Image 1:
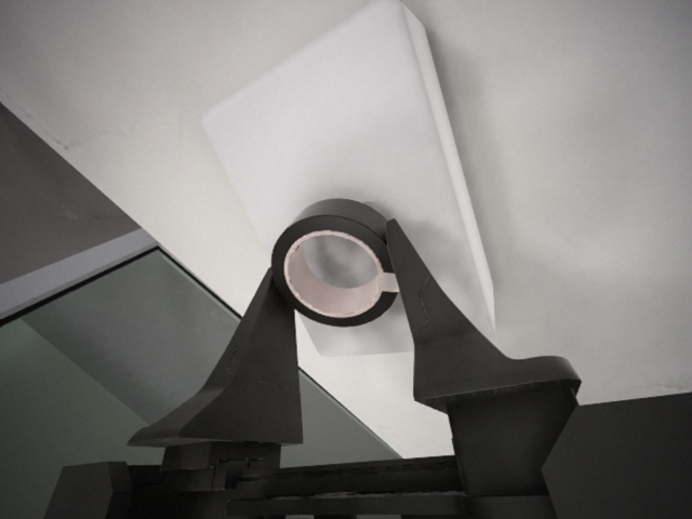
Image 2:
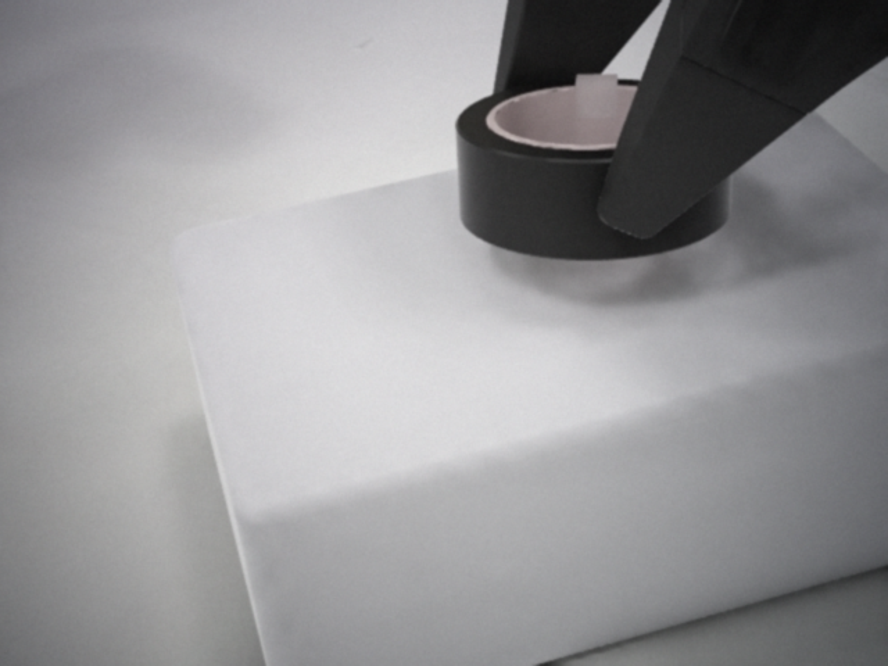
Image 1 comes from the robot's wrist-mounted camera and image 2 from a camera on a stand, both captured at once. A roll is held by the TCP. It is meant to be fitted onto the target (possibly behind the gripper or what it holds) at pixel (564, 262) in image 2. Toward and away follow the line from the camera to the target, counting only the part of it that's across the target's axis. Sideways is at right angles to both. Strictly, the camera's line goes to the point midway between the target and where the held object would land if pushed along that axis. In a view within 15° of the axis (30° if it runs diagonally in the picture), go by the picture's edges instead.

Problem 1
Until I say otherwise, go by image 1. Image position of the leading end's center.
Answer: (342, 254)

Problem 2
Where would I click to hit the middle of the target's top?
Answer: (344, 232)

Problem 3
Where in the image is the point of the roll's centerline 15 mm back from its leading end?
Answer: (335, 271)

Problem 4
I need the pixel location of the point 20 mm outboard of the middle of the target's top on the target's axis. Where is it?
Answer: (328, 249)

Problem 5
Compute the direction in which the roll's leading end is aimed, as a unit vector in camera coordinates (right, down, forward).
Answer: [0.19, -0.49, 0.85]

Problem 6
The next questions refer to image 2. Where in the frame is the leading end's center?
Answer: (594, 211)

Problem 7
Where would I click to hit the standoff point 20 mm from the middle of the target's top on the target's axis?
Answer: (557, 176)

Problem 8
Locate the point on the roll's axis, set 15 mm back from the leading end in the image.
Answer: (593, 139)

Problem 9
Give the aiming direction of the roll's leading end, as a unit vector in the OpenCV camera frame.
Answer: [0.05, 0.91, 0.42]

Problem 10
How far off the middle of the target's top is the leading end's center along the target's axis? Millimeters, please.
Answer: 10.2 mm

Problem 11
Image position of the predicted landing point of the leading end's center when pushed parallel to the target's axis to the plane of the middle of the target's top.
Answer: (596, 254)

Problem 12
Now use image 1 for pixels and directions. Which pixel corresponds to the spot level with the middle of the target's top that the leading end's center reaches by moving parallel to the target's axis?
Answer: (350, 245)

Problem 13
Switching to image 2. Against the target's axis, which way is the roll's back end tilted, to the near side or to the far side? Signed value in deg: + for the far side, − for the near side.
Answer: 9

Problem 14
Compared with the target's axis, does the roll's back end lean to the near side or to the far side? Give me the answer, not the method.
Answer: far side

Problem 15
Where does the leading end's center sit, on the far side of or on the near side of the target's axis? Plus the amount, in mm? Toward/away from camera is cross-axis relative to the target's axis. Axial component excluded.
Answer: far side, 2.1 mm

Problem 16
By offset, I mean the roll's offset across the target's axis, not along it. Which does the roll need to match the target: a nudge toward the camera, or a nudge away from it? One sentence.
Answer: It needs a nudge toward the camera.

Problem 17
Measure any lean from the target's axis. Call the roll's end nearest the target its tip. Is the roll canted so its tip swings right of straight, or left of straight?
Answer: Left

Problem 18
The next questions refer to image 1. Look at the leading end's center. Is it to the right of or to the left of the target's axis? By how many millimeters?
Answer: right, 6.1 mm
